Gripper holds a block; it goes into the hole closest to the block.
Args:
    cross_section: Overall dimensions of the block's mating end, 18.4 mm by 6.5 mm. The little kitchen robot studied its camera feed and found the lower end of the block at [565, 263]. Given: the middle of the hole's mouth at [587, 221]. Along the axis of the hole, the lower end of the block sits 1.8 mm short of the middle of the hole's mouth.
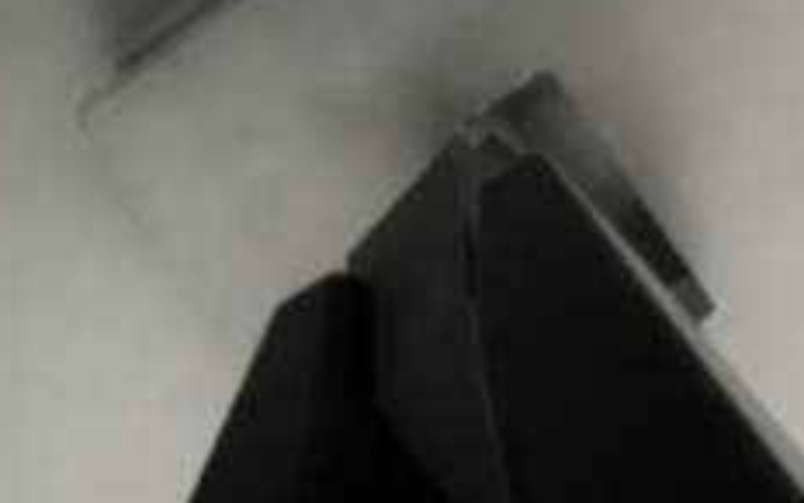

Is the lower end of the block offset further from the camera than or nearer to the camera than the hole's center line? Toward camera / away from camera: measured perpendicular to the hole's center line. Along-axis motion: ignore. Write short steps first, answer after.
Leading end at [565, 263], hole at [587, 221]
Gap along the axis ≈ 1.8 mm
Pushed straight in, it lands at [569, 254]
Its miss has a component of 37.4 px further from the camera
Scale that way ≈ 14.27 px/mm
Offset = 37.4 / 14.27 = 2.6 mm
Final answer: Further
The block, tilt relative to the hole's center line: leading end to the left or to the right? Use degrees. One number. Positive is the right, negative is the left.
+2
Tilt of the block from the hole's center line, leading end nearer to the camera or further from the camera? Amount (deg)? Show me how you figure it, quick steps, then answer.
If it were straight, the block would be seen about 21° from end-on
It's seen about 20° from end-on
Its tail end leans 21 - 20 = 1° nearer to the camera, so its leading end points further from the camera
Final answer: 1° further
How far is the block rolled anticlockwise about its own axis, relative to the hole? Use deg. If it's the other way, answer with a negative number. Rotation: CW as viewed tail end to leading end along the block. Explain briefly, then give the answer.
Across its leading end, its midline runs from [459, 167] to [668, 357]
Matched to the hole, that would run from [483, 146] to [644, 375]
So it's rolled about 13° anticlockwise
Final answer: +13
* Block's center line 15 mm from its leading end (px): [525, 344]
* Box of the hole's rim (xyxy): [452, 66, 717, 365]
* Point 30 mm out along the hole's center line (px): [517, 420]
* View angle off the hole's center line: 20°
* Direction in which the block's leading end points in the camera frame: [0.09, -0.33, 0.94]
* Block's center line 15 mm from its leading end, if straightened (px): [532, 354]
